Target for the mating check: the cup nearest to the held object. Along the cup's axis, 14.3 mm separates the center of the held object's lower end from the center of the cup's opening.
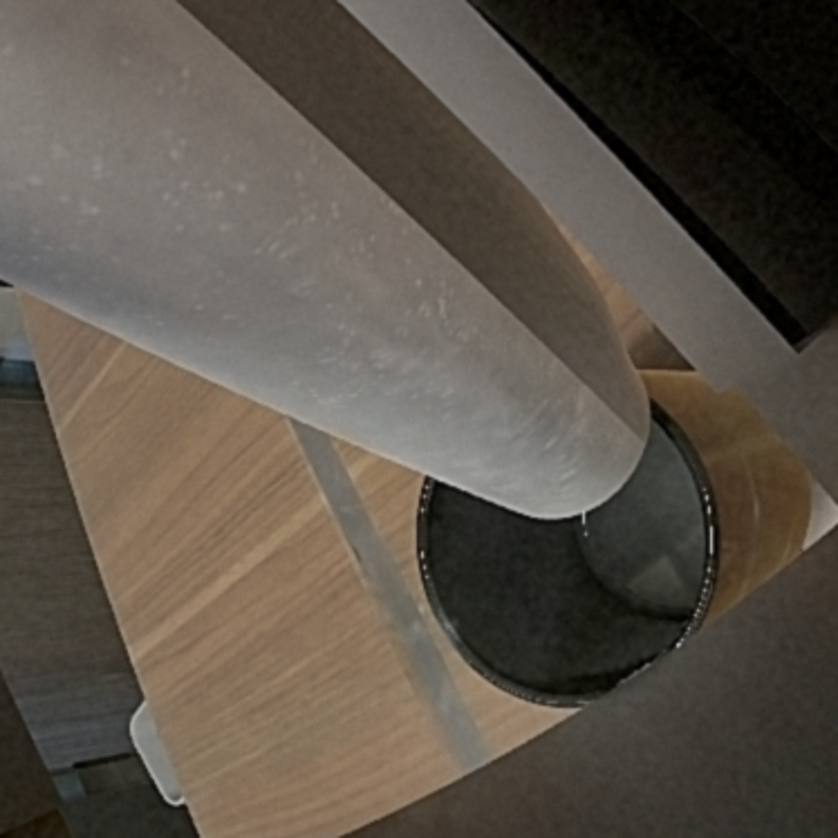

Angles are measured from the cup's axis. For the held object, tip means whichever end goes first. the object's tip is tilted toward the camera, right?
no
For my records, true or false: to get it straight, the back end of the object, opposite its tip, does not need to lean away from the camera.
False
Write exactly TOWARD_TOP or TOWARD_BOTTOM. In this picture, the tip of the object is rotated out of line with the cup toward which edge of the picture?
TOWARD_BOTTOM
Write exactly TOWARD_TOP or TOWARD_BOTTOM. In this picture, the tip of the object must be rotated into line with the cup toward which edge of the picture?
TOWARD_TOP
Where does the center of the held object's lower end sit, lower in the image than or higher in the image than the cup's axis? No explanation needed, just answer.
Higher
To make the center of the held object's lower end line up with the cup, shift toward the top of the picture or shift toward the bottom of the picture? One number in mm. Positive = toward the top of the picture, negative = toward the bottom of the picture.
-29.0
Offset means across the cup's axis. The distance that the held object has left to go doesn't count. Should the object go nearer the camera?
No
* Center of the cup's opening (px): (551, 542)
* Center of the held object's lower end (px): (558, 424)
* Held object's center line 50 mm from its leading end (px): (483, 366)
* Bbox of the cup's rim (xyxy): [422, 381, 704, 697]
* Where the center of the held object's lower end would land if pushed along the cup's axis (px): (585, 422)
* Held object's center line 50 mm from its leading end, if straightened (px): (433, 431)
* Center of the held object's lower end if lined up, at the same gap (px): (522, 550)
